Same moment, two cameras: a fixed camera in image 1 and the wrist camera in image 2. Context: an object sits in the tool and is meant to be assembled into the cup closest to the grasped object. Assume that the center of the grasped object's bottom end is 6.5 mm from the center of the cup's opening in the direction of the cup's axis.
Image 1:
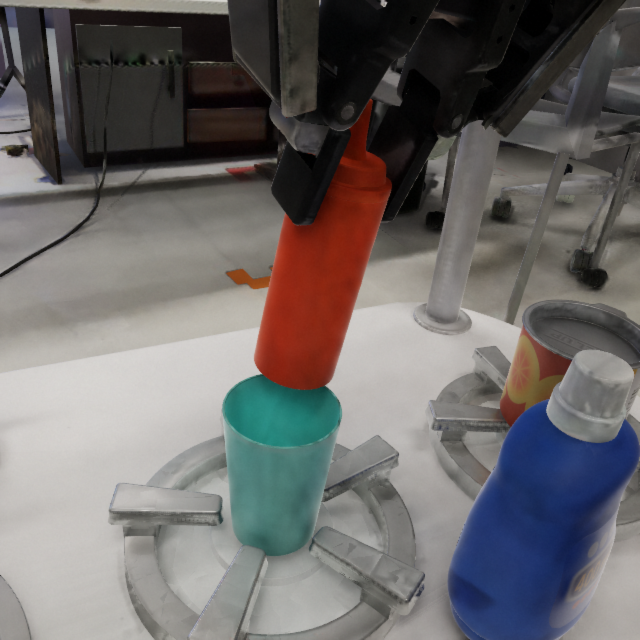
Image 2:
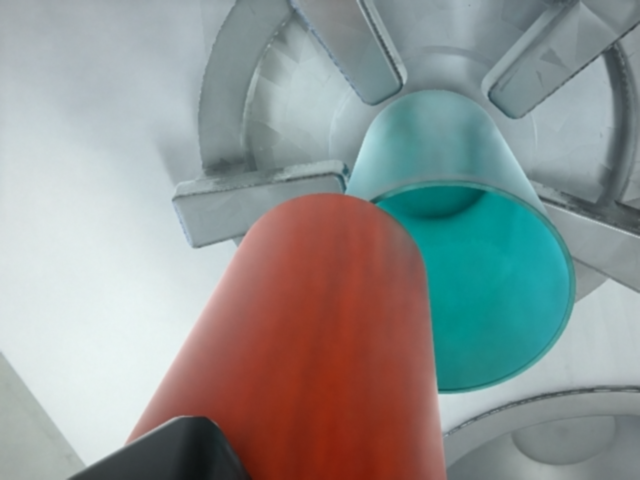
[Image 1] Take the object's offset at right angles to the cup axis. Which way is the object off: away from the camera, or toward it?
away
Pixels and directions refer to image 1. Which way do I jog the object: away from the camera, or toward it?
toward
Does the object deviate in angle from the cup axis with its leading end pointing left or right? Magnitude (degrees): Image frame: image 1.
Left, 8 degrees
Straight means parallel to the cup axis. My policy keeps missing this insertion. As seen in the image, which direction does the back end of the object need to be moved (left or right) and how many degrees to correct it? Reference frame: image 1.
Left, 8 degrees
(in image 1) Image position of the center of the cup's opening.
x=282, y=407
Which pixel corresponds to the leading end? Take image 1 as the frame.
x=294, y=364
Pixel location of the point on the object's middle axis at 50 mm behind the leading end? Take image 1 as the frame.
x=321, y=259
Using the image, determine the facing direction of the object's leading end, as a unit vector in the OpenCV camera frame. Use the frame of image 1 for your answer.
[-0.23, 0.83, 0.50]
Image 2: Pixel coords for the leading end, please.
x=329, y=285
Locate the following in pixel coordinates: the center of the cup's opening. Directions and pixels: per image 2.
x=442, y=297
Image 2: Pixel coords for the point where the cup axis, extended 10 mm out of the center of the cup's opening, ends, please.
x=444, y=329
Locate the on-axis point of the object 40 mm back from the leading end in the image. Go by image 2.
x=301, y=426
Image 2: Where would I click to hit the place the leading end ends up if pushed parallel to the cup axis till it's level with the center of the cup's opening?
x=332, y=266
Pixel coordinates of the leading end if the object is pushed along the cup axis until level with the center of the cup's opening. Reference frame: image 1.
x=293, y=376
